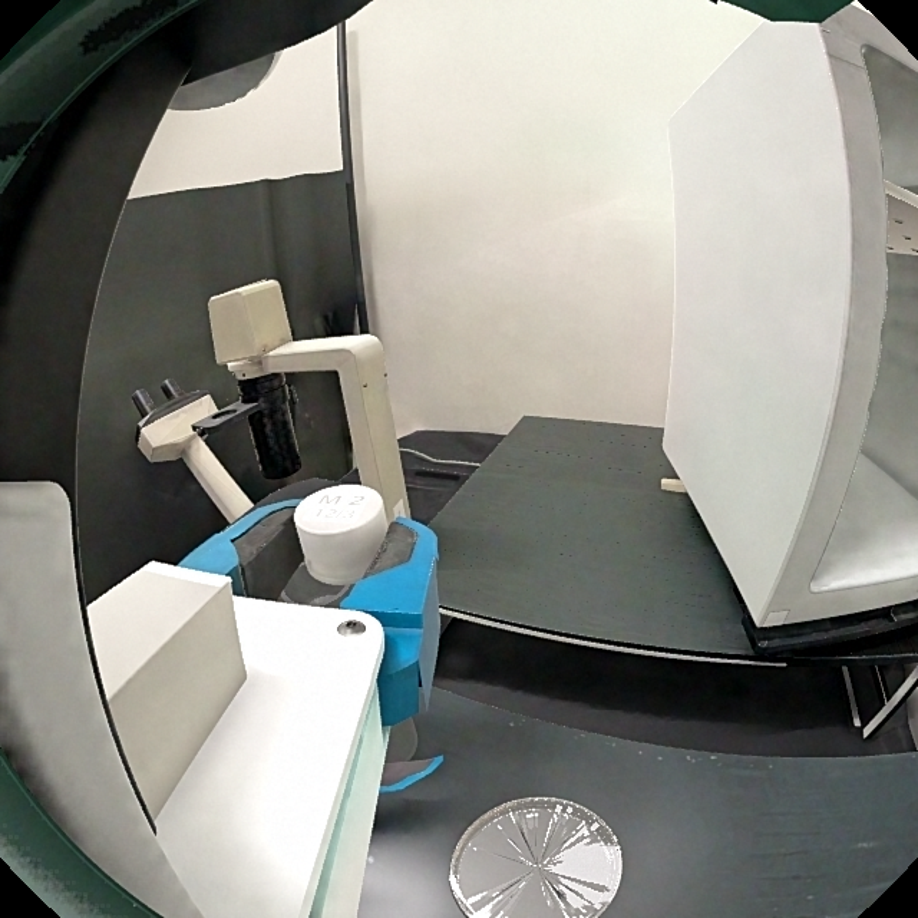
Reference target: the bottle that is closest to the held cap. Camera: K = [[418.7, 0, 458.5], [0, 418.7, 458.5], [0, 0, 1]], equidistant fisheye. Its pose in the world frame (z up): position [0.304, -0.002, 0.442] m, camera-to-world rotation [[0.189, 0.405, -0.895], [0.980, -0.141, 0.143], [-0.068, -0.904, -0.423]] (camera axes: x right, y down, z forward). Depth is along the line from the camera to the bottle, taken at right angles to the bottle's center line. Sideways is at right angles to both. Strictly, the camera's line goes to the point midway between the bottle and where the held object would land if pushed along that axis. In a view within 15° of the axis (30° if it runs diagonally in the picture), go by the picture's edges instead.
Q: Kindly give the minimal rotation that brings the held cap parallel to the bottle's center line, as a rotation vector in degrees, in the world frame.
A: [1, 0, 0]
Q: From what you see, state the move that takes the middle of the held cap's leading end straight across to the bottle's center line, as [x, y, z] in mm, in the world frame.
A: [10.1, -16.6, 0.0]
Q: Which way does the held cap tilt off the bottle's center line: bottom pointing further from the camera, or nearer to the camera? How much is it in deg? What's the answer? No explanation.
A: Further, 1°
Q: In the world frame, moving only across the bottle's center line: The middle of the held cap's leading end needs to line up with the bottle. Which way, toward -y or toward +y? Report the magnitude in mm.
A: -y, 16.6 mm
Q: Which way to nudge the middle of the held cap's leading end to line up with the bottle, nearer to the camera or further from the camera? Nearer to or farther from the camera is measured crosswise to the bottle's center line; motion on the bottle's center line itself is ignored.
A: Nearer
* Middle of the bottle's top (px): (315, 581)
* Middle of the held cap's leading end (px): (349, 555)
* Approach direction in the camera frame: [0.07, 0.90, 0.42]
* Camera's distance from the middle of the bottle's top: 19.6 cm
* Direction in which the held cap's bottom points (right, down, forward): [0.05, 0.90, 0.43]
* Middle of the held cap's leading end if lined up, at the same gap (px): (312, 573)
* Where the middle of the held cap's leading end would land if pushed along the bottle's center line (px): (351, 563)
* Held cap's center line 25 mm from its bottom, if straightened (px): (337, 509)
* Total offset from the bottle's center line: 19.5 mm
